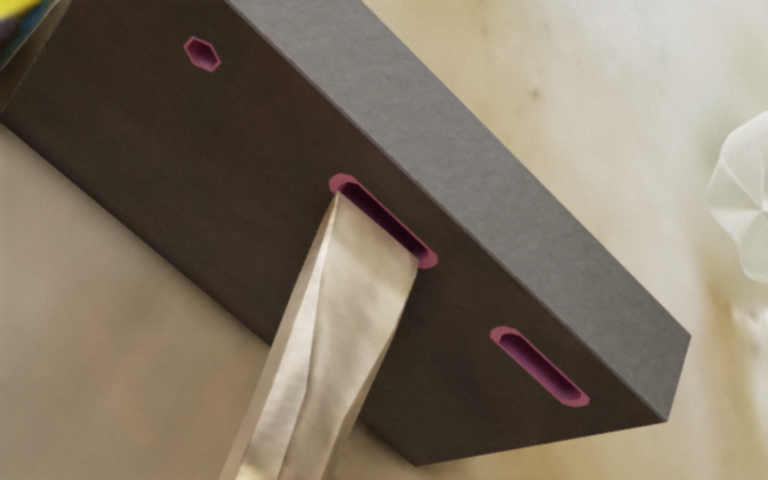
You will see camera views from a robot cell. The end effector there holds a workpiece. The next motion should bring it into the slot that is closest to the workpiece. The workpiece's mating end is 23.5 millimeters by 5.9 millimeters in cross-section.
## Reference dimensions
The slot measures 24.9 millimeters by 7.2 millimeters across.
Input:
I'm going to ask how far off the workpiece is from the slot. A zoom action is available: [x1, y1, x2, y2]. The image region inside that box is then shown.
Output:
[70, 10, 540, 480]
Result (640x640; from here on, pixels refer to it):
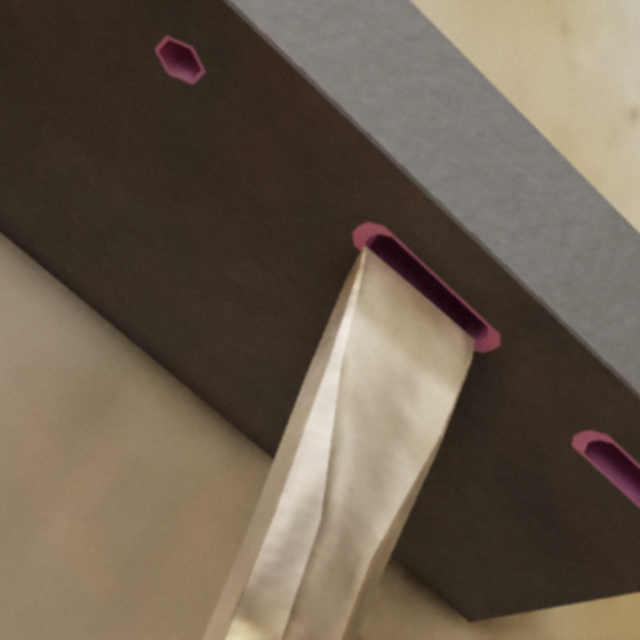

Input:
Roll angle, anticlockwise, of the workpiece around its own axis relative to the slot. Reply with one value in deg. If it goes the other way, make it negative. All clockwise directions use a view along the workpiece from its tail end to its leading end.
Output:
1

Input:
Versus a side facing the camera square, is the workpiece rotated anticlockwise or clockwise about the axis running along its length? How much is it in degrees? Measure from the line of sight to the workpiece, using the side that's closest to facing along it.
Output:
25° clockwise

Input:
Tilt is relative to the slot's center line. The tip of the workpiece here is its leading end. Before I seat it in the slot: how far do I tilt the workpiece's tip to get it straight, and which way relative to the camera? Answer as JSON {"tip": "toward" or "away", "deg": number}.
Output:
{"tip": "toward", "deg": 11}

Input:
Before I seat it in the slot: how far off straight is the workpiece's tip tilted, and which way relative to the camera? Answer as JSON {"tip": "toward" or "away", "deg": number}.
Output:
{"tip": "away", "deg": 11}
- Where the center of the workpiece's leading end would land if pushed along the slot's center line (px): (430, 278)
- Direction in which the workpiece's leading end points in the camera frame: [0.25, -0.64, 0.73]
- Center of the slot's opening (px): (426, 289)

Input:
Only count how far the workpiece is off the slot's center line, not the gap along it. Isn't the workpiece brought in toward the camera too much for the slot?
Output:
Yes

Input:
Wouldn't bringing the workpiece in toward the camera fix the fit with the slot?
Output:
No
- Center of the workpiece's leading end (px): (420, 295)
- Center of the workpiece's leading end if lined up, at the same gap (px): (416, 306)
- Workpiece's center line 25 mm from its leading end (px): (375, 407)

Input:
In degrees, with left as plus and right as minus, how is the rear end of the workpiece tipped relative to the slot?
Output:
-6°
